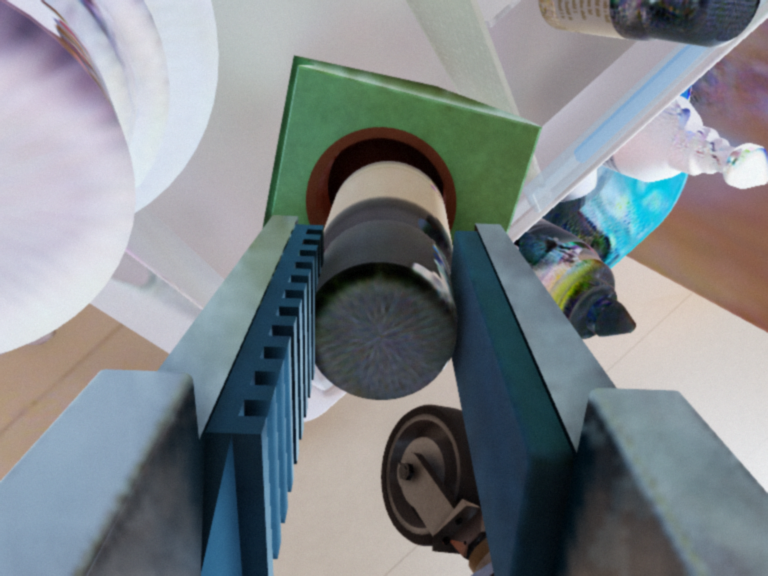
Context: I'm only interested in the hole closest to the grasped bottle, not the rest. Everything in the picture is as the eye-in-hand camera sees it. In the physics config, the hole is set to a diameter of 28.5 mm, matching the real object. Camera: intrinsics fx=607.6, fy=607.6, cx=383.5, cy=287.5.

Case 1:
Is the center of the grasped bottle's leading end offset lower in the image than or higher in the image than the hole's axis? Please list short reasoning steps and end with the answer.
Leading end at [388, 216], hole at [380, 204]
Gap along the axis ≈ 2.8 mm
Pushed straight in, it lands at [389, 213]
Its miss has a component of 8.4 px toward the bottom of the picture
Scale that way ≈ 4.48 px/mm
Offset = 8.4 / 4.48 = 1.9 mm
Answer: Lower

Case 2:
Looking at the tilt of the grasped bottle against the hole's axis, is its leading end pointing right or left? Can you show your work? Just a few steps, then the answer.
Leading end at [388, 216]
50 mm back along its center line: [381, 311]
If it were straight, that would be at [369, 298]
The difference has a component of 11.8 px right
At about 7.18 px/mm, that's 11.8 / 7.18 = 1.6 mm
Its back end leans asin(1.6 / 50) = 2° that way, so its leading end points left
Answer: Left

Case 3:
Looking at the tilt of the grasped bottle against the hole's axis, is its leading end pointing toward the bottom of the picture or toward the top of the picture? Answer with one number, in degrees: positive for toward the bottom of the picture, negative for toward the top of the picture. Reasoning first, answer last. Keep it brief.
Leading end at [388, 216]
50 mm back along its center line: [381, 311]
If it were straight, that would be at [369, 298]
The difference has a component of 12.9 px toward the bottom of the picture
At about 6.7 px/mm, that's 12.9 / 6.7 = 1.9 mm
Its back end leans asin(1.9 / 50) = 2° that way, so its leading end points toward the top of the picture
Answer: -2

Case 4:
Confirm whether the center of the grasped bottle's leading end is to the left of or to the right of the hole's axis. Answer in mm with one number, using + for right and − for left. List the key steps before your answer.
Leading end at [388, 216], hole at [380, 204]
Gap along the axis ≈ 2.8 mm
Pushed straight in, it lands at [389, 213]
Its miss has a component of 8.8 px right
Scale that way ≈ 4.55 px/mm
Offset = 8.8 / 4.55 = 1.9 mm
Answer: +1.9

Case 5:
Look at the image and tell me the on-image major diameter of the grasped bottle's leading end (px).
112 px

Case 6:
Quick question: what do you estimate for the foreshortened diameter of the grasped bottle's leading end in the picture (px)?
108 px

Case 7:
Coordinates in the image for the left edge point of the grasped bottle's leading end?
[332, 215]

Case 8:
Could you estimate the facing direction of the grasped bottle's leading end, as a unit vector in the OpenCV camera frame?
[0.03, -0.38, 0.93]

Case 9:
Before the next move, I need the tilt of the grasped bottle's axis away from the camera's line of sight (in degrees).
15 degrees
